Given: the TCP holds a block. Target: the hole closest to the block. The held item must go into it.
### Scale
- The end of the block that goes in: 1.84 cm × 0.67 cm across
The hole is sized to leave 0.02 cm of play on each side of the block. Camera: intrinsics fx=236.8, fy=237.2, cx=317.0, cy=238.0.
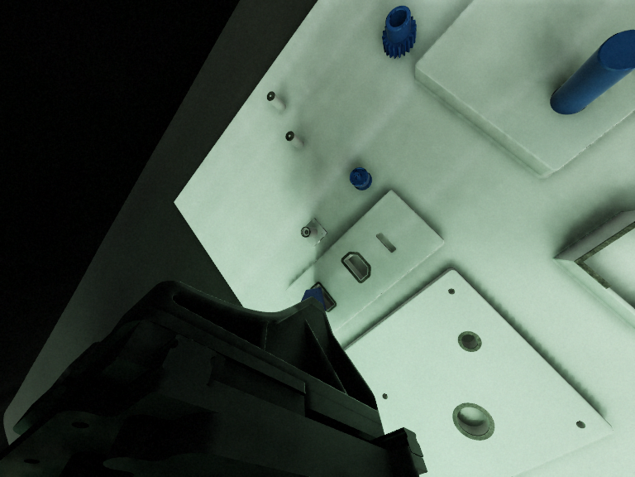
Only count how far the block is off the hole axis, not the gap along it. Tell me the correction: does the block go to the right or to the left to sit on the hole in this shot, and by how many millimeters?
To the right, 2.1 millimeters
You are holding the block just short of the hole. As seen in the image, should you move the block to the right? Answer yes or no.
Yes
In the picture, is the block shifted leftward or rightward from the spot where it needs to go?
It's shifted leftward.
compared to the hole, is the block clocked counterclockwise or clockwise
clockwise
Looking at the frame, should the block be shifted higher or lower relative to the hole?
Higher
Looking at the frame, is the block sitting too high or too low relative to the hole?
Too low
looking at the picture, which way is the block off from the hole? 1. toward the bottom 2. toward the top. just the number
1
